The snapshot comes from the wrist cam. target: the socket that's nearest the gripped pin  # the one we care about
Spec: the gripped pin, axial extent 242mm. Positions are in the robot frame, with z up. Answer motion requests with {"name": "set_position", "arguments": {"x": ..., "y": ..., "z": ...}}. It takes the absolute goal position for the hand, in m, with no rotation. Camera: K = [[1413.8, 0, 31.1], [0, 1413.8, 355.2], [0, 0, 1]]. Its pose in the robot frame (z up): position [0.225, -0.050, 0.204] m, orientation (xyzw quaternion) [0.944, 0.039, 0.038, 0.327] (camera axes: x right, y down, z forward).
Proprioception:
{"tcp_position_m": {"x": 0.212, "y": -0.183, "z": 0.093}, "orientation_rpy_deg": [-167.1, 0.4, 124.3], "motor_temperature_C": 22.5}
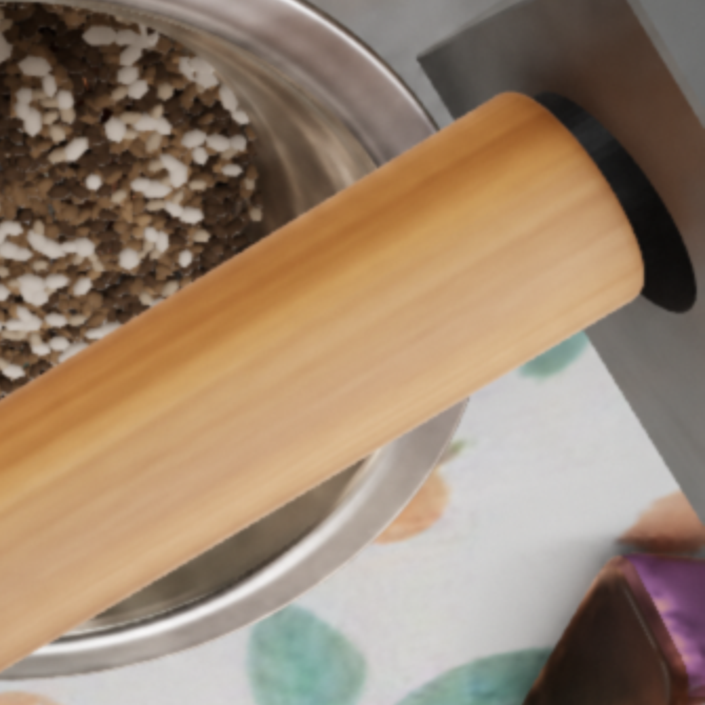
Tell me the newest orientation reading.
[-167.1, 0.4, 124.3]
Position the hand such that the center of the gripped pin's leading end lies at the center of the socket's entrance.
{"name": "set_position", "arguments": {"x": 0.215, "y": -0.183, "z": 0.096}}
